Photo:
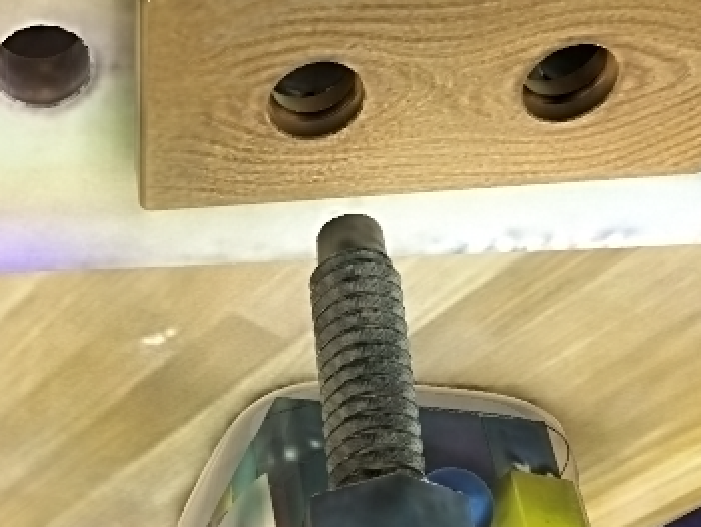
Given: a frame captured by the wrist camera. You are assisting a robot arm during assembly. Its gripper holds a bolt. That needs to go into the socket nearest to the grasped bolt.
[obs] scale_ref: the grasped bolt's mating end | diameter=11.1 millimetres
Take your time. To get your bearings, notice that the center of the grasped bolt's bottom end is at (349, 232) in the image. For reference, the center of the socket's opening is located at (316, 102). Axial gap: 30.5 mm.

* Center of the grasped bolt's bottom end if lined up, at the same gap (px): (351, 261)
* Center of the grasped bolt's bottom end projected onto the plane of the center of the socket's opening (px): (314, 72)
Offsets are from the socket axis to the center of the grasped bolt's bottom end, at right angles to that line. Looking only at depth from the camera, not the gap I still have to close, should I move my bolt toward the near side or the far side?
Toward the far side.
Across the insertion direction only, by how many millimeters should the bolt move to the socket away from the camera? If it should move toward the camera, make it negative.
+5.3 mm
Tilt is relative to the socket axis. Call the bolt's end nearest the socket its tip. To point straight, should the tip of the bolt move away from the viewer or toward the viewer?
away
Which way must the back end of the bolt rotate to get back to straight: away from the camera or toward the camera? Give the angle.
Toward the camera, 3°
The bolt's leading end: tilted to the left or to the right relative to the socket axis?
Right
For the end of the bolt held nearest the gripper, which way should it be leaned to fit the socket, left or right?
right
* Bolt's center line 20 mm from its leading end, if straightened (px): (375, 353)
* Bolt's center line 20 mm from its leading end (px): (363, 361)
